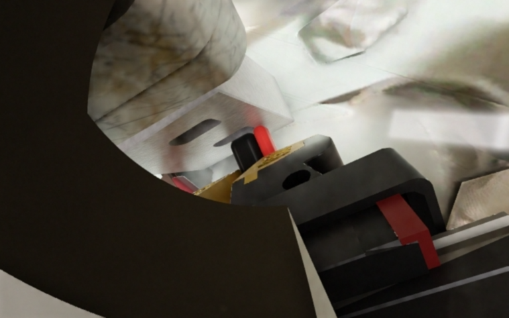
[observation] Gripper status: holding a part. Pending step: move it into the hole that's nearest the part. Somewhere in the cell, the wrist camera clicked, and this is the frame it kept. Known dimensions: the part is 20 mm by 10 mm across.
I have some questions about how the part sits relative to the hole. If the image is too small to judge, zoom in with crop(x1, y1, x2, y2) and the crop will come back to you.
crop(200, 100, 300, 200)
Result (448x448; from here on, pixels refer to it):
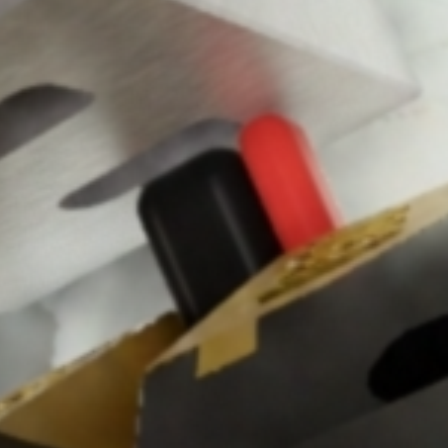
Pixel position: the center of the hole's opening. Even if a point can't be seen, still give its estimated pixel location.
(147, 166)
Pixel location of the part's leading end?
(211, 149)
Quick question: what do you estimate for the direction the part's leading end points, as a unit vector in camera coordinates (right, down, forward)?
[-0.39, -0.91, 0.16]
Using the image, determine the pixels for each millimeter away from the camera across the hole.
2.4
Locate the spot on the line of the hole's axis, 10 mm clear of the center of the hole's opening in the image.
(183, 252)
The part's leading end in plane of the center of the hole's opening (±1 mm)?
Yes
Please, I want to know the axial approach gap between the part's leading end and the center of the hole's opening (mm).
0.1 mm
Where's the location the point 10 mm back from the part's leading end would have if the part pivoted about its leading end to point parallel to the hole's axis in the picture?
(247, 233)
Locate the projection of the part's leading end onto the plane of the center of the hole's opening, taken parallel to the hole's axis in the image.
(210, 148)
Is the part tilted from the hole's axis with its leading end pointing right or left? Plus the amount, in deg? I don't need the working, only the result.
0°
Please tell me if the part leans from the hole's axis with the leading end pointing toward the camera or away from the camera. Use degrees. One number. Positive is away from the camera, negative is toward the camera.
1
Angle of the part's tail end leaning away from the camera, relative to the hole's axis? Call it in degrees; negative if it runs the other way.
-1
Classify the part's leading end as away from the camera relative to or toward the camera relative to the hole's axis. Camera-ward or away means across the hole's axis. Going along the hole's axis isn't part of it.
Away
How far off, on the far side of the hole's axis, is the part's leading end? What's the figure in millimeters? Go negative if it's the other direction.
3.6
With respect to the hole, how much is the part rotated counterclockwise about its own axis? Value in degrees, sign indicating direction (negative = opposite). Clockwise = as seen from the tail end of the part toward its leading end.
-4
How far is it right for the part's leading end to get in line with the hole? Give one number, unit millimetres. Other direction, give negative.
-7.0
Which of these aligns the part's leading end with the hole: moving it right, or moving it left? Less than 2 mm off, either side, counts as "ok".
Left
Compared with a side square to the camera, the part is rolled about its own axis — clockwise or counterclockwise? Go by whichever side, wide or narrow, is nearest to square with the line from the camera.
Counterclockwise
